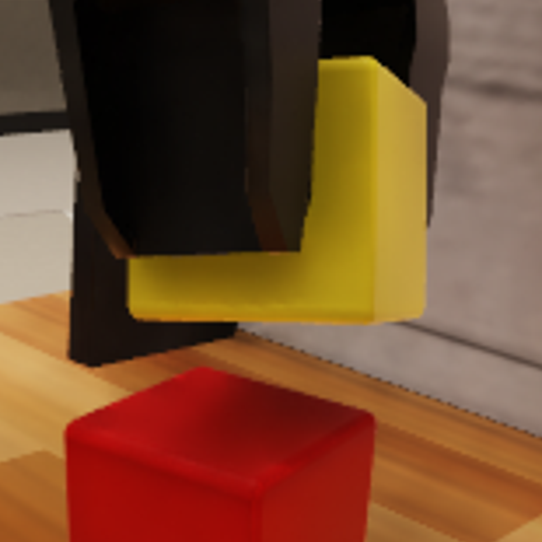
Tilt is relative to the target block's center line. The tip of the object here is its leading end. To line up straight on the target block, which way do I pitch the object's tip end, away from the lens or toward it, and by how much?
Away from the lens, 15°
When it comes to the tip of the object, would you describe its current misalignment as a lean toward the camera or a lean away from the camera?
Toward
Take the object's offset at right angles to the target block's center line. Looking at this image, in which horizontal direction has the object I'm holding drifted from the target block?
To the right.
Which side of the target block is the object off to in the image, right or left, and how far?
Right, 7.0 mm
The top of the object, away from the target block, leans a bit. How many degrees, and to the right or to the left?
3° to the left
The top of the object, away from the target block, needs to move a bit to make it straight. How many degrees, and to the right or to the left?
3° to the right
